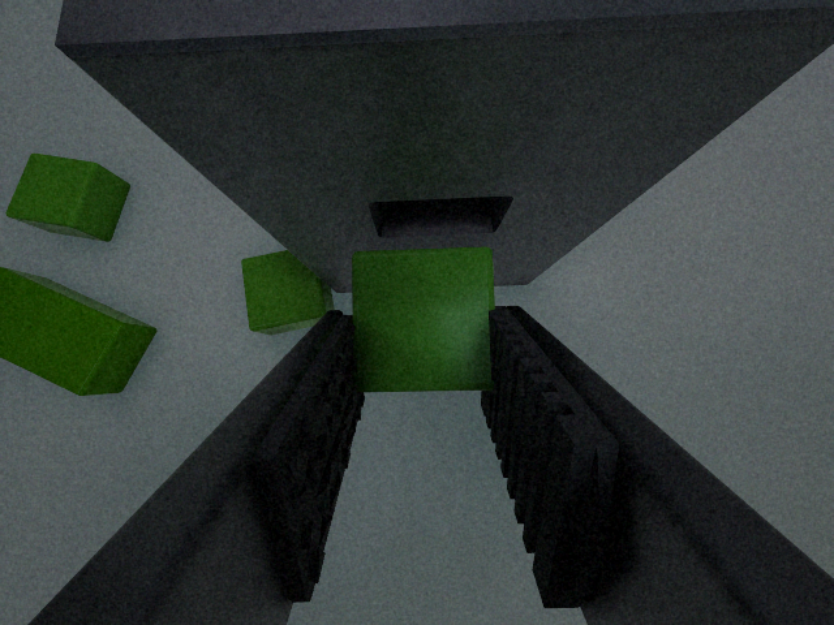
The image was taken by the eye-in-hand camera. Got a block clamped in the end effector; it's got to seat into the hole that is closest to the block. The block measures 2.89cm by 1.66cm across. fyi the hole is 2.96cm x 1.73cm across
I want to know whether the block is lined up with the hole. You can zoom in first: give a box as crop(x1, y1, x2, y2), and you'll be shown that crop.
crop(240, 170, 540, 470)
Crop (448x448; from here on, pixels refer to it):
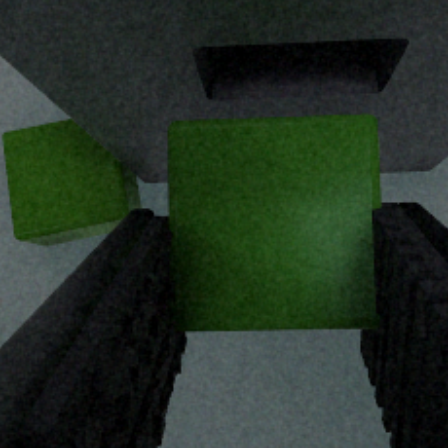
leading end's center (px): [273, 129]
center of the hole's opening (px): [297, 73]
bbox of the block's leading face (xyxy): [164, 110, 379, 143]
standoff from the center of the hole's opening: 8.1 mm
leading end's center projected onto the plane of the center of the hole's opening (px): [270, 79]
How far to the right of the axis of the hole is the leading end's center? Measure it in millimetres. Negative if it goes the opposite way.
-4.1
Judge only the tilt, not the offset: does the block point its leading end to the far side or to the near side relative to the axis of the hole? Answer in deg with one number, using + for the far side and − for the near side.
-6
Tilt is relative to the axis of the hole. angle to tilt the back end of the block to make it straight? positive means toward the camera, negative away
+6°
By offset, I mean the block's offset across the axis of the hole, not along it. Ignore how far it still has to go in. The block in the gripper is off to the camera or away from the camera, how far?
Away from the camera, 1.5 mm.
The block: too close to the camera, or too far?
Too far
